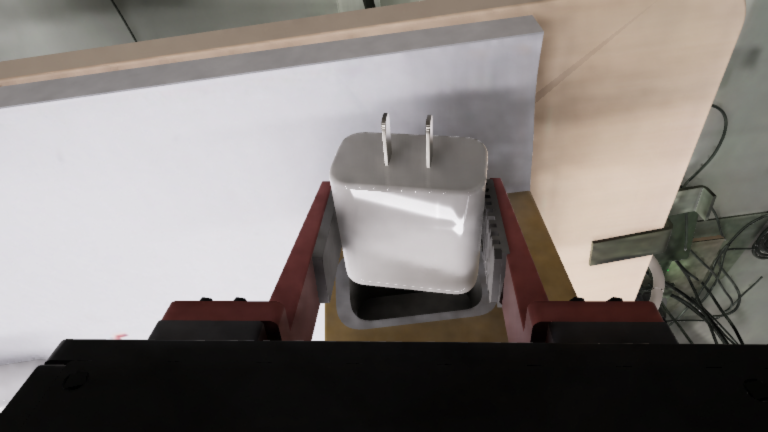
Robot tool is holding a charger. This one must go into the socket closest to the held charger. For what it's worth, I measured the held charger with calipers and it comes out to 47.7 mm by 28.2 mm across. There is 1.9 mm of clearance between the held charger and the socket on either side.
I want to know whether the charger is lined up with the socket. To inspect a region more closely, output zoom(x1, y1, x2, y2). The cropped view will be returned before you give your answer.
zoom(240, 80, 570, 410)
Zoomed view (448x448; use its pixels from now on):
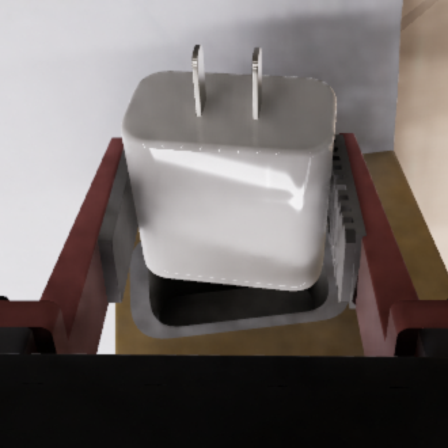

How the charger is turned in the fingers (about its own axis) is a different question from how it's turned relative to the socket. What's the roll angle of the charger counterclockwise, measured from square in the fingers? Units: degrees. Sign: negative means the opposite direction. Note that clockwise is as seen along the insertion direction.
-8

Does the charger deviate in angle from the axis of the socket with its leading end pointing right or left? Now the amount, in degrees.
0°

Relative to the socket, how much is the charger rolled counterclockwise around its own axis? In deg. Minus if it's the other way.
-15

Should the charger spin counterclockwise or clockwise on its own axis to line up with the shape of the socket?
counterclockwise

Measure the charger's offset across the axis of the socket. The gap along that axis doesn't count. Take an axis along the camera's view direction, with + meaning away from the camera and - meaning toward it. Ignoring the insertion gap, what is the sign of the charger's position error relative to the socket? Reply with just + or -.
-

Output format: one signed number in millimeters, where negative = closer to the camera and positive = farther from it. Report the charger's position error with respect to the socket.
-3.5

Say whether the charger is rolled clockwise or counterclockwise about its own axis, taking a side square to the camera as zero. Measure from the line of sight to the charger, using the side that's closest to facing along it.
clockwise

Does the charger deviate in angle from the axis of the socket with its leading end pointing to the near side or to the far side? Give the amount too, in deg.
0°
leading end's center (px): (235, 248)
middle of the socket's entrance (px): (236, 273)
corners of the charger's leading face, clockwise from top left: (163, 206), (324, 220), (318, 297), (141, 278)
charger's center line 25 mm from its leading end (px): (232, 182)
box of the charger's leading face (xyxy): [141, 206, 324, 297]
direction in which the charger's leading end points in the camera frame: [0.07, 0.72, 0.69]
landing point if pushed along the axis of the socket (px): (237, 283)
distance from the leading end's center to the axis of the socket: 3.5 mm
